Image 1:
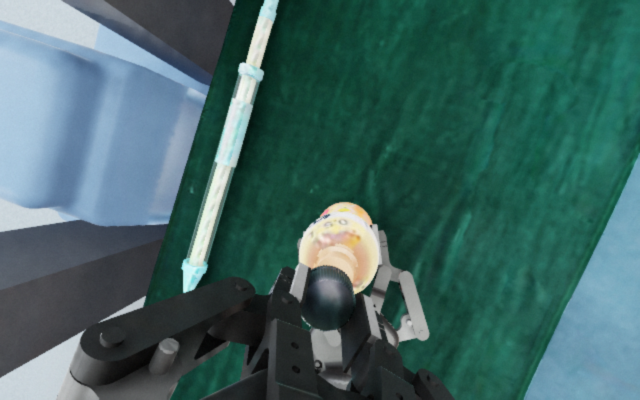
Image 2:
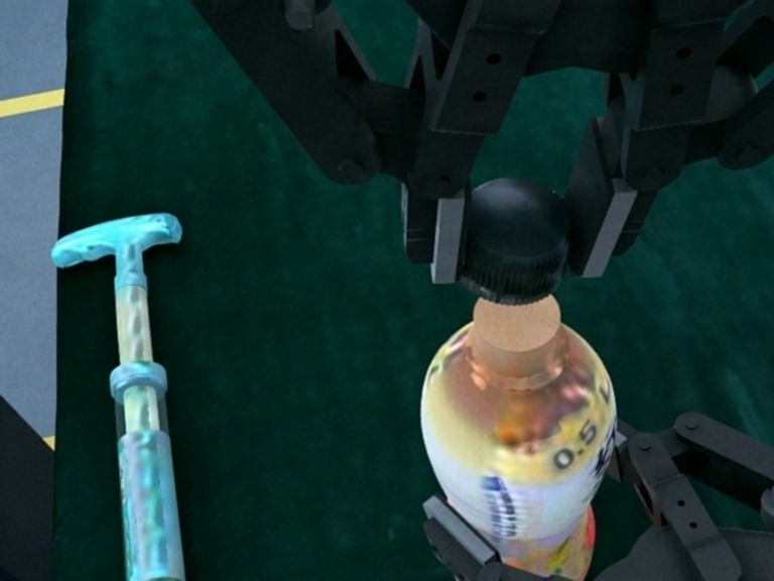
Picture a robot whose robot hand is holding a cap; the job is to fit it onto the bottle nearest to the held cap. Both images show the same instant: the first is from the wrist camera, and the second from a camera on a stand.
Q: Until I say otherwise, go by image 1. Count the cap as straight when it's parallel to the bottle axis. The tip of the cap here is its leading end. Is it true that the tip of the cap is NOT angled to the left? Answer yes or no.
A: no

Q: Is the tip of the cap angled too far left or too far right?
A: Too far left

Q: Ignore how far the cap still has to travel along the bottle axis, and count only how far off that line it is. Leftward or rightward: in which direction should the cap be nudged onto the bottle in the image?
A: Rightward

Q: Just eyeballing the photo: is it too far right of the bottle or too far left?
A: It's too far left.

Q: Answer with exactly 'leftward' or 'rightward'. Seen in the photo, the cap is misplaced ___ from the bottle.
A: leftward
